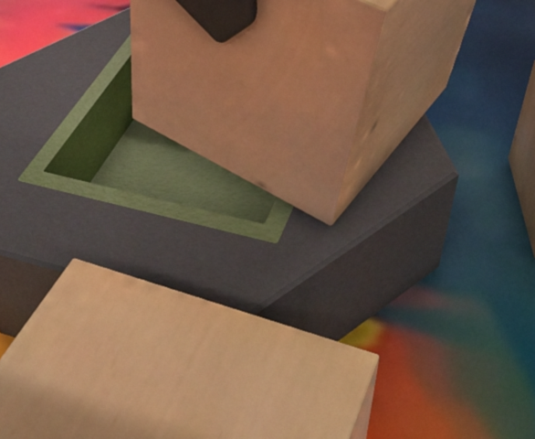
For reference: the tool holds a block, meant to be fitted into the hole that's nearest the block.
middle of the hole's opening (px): (195, 119)
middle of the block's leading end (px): (293, 102)
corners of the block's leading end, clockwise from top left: (131, 118), (263, 5), (446, 87), (330, 227)
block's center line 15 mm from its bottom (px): (301, 55)
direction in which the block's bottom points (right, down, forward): [-0.03, 0.65, 0.76]
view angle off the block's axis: 49 deg
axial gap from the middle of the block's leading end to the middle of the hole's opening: 5 mm
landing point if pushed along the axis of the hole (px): (292, 117)
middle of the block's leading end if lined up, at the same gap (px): (194, 104)
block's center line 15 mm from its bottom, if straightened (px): (294, 53)
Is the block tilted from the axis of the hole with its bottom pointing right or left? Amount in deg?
6 deg left
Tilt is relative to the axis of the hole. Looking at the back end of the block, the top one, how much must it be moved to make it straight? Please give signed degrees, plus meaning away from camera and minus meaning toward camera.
+4°
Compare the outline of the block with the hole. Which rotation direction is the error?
Clockwise
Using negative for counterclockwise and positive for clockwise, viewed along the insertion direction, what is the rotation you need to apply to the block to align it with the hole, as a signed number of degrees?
-14°
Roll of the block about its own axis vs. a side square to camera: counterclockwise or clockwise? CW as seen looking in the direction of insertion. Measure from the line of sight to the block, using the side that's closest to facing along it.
clockwise
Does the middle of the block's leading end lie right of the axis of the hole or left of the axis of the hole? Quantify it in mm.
25 mm right
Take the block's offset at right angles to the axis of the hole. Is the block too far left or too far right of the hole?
right
